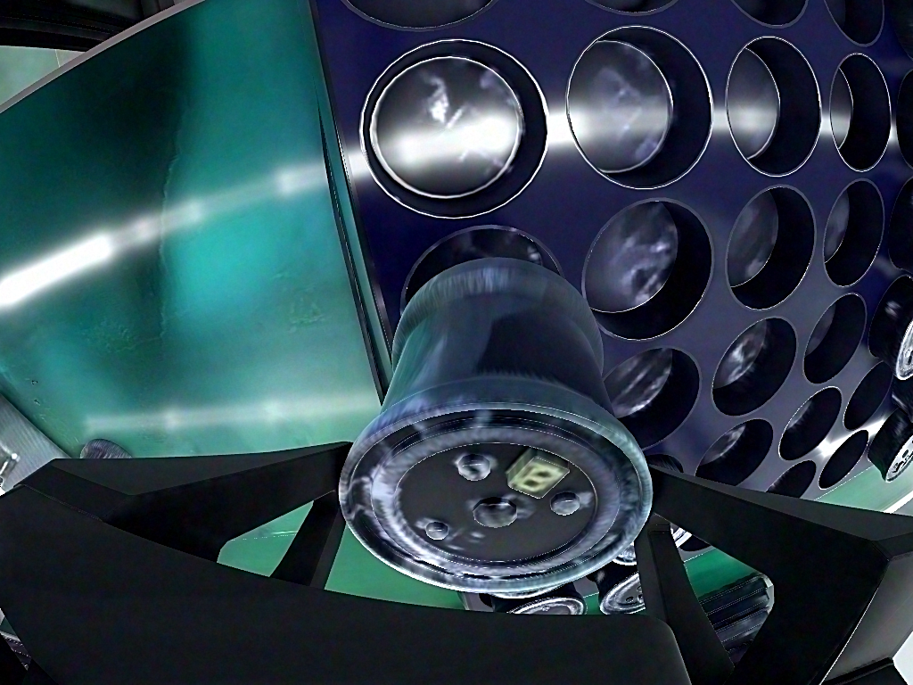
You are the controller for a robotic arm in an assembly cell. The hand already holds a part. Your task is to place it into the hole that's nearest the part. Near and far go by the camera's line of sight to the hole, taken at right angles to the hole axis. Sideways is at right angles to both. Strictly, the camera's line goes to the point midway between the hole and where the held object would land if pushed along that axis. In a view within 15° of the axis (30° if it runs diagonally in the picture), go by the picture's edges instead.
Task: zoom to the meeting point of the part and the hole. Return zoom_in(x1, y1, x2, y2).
zoom_in(160, 150, 670, 660)
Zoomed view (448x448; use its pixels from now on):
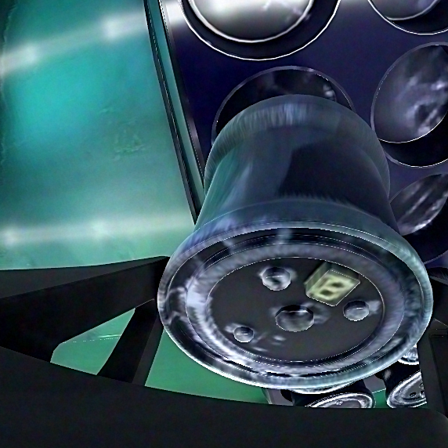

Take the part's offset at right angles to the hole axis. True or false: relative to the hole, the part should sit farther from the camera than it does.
True

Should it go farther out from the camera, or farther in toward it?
Farther out from the camera, 5.5 mm.

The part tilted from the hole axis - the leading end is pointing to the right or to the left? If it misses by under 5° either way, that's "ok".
right

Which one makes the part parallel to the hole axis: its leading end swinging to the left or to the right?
left

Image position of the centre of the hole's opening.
[286, 137]

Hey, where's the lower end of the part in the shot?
[297, 176]

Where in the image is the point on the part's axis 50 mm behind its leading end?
[295, 267]

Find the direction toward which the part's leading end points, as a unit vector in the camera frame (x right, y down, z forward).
[0.08, -0.52, 0.85]

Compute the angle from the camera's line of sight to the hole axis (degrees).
25°

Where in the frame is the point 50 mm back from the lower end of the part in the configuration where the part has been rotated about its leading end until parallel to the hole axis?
[329, 257]

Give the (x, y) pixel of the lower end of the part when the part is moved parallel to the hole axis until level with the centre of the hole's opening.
[277, 130]

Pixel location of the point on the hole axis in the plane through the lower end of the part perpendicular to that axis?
[308, 184]
